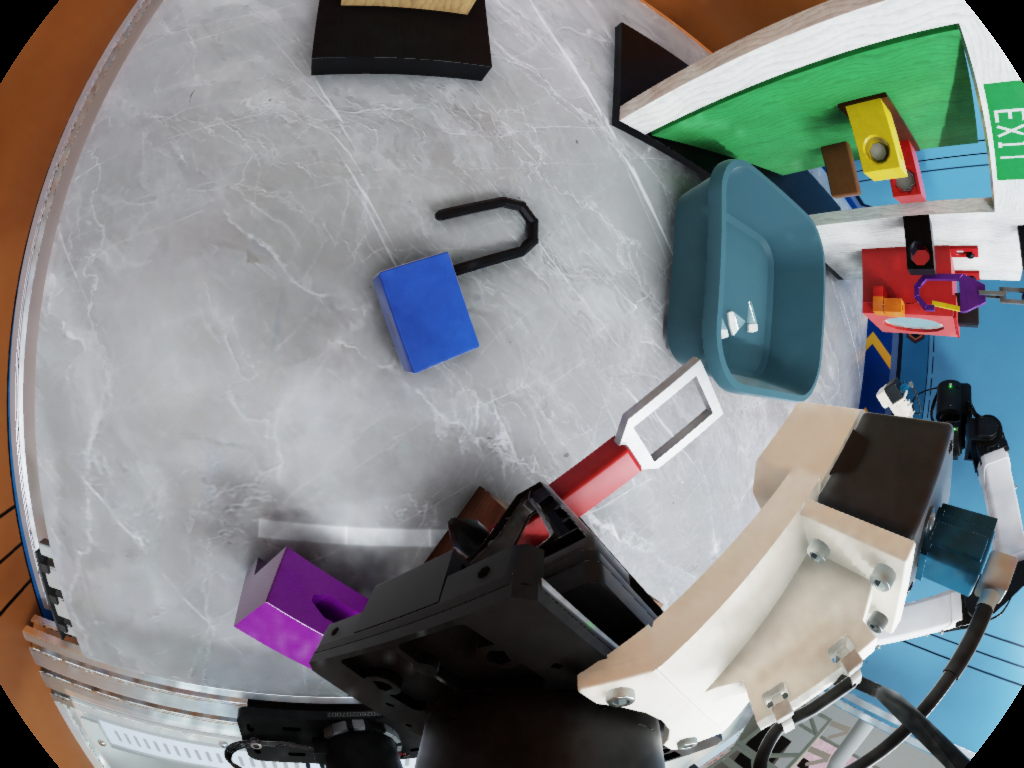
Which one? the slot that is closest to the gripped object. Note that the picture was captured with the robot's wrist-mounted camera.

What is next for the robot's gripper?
Swing the gripped object's tail end 7° closer to the camera, pivoting on its leading end. Shift the gripped object 6.6 mm up in the image. Then guide it straight in.
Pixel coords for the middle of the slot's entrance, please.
[351, 620]
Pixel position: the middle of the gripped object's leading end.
[476, 561]
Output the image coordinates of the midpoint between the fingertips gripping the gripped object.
[548, 506]
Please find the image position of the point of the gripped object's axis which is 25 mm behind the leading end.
[521, 530]
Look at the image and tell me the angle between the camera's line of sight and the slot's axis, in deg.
42
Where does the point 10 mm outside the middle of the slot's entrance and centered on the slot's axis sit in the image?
[361, 614]
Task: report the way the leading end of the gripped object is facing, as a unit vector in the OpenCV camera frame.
[-0.79, 0.61, 0.05]
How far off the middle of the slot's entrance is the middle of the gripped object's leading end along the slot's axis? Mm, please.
88.3 mm
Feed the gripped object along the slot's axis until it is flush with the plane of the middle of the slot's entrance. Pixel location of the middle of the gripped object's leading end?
[357, 630]
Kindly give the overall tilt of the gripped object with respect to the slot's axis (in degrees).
7
